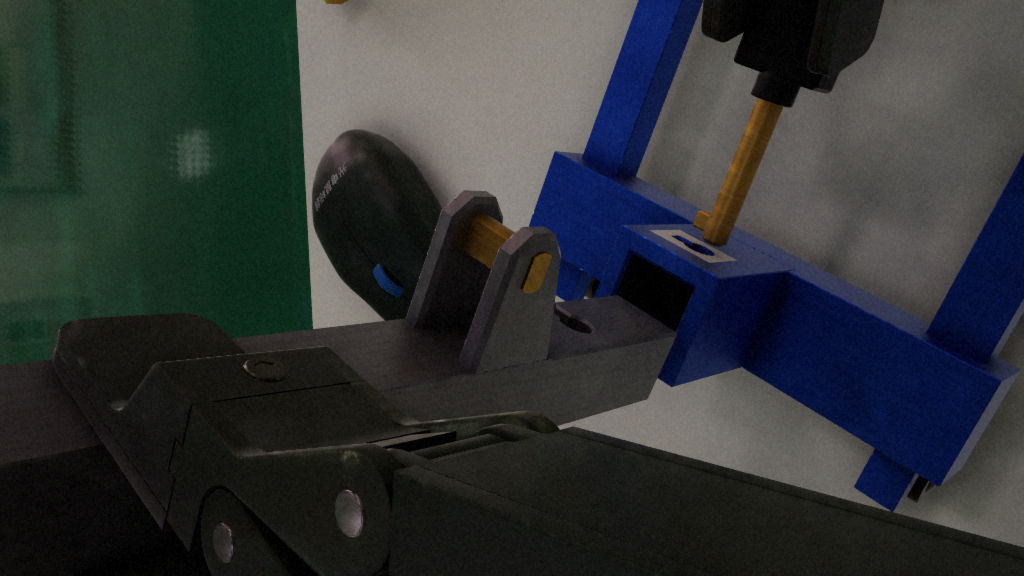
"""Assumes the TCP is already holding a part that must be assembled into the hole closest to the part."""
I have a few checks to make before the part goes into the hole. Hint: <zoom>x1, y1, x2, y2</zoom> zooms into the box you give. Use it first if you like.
<zoom>450, 180, 770, 500</zoom>
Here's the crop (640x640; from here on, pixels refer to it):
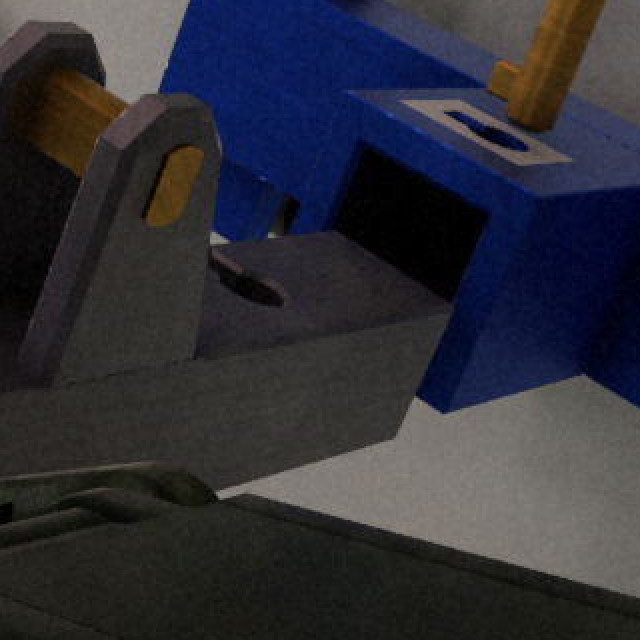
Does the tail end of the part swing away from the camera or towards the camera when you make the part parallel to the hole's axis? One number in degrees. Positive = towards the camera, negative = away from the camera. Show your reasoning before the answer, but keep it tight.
If it were straight, the part would be seen about 34° from end-on
It's seen about 33° from end-on
Its tail end leans 34 - 33 = 1° towards the camera, so its leading end points away from the camera
Final answer: -1
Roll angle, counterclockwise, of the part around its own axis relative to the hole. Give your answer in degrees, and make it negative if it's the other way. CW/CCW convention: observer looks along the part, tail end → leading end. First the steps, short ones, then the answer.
Across its leading end, its midline runs from (335, 400) to (395, 265)
Matched to the hole, that would run from (336, 401) to (394, 264)
So it's rolled about 1° clockwise
Final answer: -1
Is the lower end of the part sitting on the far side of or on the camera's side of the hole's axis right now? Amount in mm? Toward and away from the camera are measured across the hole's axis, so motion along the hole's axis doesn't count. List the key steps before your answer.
Leading end at (364, 333), hole at (392, 249)
Gap along the axis ≈ 11.1 mm
Pushed straight in, it lands at (411, 324)
Its miss has a component of 5.1 px towards the camera
Scale that way ≈ 6.48 px/mm
Offset = 5.1 / 6.48 = 0.8 mm
Final answer: camera's side, 0.8 mm
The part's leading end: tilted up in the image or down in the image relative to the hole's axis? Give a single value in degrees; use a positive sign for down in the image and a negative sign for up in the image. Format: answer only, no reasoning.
0
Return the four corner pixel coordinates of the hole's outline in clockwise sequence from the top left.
(360, 142), (488, 215), (426, 359), (304, 281)
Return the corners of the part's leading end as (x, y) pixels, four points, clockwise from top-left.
(334, 226), (459, 305), (395, 442), (278, 360)
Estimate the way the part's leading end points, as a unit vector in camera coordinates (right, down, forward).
[0.64, -0.06, 0.76]
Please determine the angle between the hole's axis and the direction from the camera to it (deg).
33°
